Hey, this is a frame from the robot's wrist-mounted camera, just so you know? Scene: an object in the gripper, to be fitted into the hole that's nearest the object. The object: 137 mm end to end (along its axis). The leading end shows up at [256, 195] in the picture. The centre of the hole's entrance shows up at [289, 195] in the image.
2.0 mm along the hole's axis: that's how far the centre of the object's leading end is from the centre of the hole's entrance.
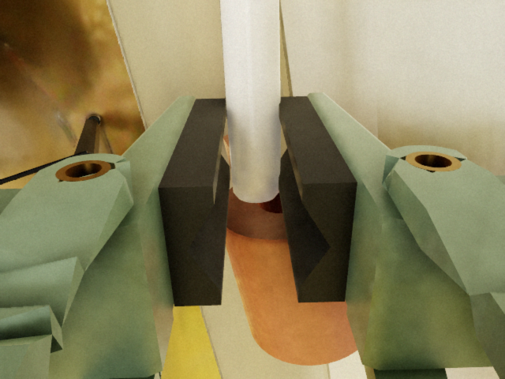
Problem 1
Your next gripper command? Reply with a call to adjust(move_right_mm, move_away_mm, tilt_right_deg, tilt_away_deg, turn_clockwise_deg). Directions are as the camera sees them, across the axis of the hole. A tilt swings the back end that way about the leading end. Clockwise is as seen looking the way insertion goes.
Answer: adjust(8.4, -0.1, -10, -5, 0)
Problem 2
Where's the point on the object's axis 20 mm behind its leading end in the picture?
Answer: [253, 119]
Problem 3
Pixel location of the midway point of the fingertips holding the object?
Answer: [252, 141]
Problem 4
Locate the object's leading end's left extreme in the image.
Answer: [233, 196]
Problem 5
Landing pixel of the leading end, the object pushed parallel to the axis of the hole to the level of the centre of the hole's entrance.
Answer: [258, 201]
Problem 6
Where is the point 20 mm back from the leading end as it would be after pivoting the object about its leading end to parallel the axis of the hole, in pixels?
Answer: [240, 122]
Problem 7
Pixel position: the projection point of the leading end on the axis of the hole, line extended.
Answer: [288, 188]
